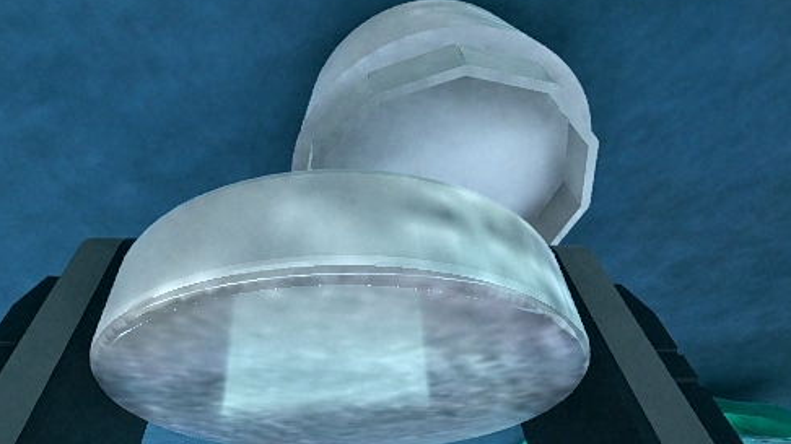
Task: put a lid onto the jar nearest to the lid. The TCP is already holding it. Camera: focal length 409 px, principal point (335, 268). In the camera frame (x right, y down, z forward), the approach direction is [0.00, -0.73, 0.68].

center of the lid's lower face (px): (338, 321)
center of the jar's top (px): (443, 213)
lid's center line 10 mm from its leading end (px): (339, 391)
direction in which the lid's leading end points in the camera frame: [0.00, -0.81, 0.59]
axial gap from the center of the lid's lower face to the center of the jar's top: 22 mm
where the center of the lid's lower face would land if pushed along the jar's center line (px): (337, 217)
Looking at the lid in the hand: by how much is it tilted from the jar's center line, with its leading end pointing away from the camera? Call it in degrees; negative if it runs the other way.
-7
